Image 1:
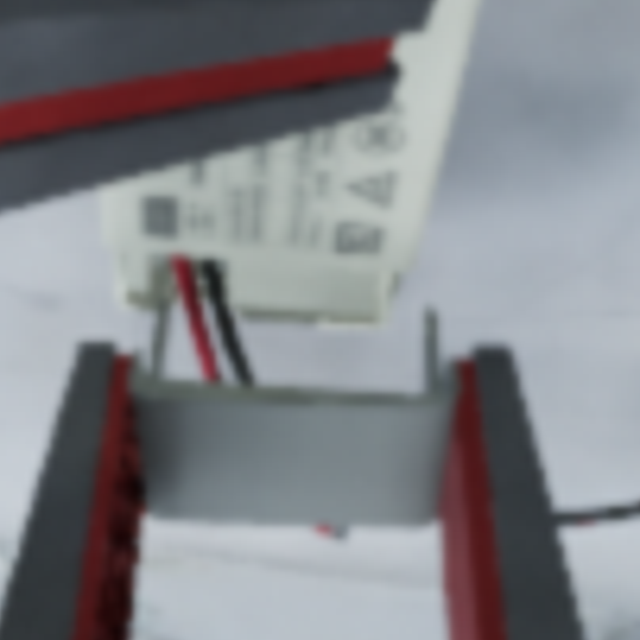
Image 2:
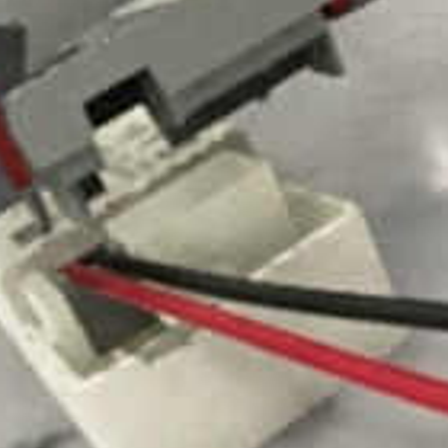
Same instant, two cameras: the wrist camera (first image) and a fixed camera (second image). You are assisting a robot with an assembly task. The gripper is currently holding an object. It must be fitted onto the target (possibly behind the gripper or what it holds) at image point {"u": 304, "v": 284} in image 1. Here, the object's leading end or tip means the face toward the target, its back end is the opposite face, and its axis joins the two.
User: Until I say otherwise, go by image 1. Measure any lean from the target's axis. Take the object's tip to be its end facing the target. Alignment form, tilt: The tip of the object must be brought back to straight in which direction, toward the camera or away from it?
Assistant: The tip must be brought back 10° toward the camera.
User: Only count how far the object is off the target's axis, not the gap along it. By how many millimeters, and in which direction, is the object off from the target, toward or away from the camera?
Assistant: 9.1 mm away from the camera
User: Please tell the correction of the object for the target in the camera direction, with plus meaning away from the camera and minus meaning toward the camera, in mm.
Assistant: -9.1 mm
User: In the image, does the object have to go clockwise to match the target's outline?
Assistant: Yes.
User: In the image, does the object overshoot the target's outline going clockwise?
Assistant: No.
